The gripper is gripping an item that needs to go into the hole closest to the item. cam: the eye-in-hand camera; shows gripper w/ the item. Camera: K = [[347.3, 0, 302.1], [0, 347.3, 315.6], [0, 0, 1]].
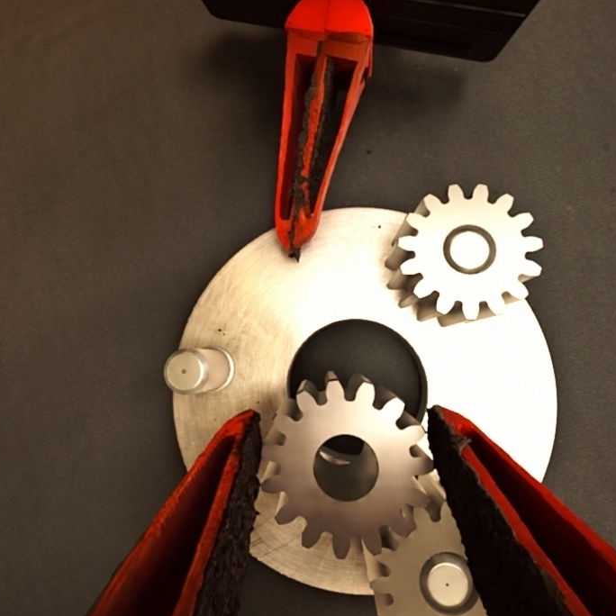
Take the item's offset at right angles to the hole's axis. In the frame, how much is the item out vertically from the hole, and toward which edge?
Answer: 14.3 mm, toward the bottom edge
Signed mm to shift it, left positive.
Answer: -6.6 mm
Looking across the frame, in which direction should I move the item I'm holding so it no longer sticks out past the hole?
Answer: To the right.
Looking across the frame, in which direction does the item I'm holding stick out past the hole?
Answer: To the left.
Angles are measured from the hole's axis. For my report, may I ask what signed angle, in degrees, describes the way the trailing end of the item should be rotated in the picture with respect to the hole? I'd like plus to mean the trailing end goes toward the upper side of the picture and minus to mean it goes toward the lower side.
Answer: +2°
